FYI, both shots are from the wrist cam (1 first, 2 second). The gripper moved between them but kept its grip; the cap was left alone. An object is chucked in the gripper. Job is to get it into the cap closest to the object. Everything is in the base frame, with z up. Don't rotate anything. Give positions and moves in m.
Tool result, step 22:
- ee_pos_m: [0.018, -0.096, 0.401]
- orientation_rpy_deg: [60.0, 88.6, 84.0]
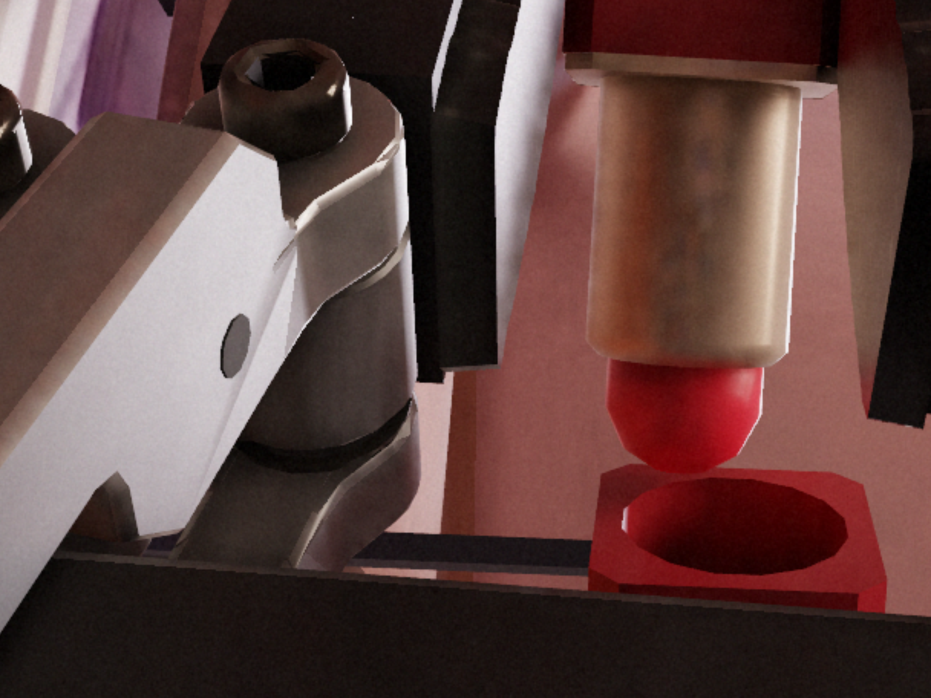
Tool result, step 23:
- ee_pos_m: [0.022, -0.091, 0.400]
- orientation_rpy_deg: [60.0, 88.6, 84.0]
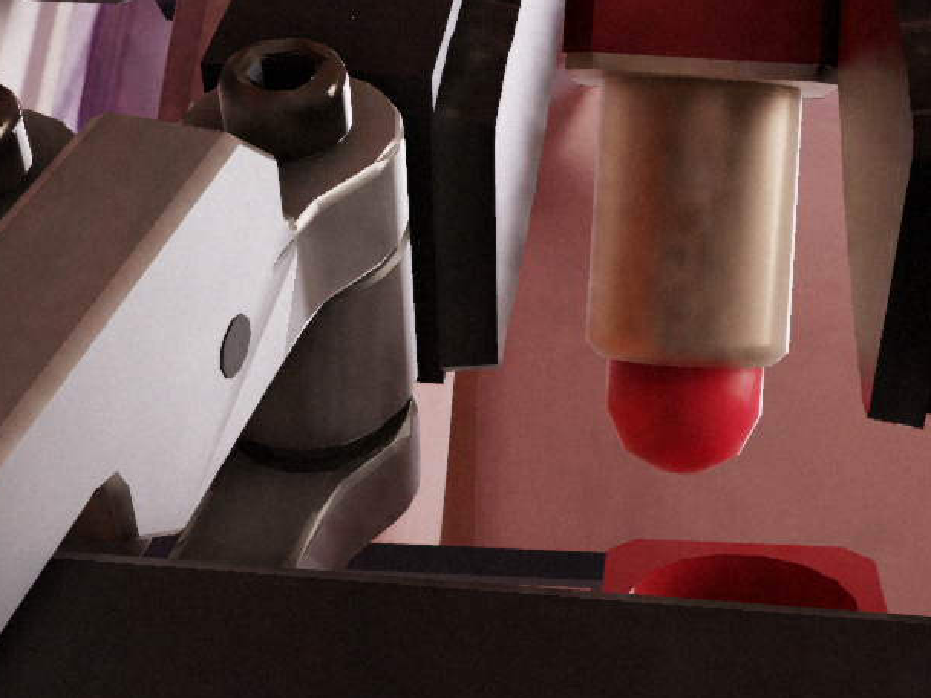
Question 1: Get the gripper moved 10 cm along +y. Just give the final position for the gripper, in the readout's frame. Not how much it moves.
[0.022, 0.009, 0.400]
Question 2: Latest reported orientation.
[60.0, 88.6, 84.0]
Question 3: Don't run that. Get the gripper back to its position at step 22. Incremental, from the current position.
[-0.004, -0.005, 0.001]
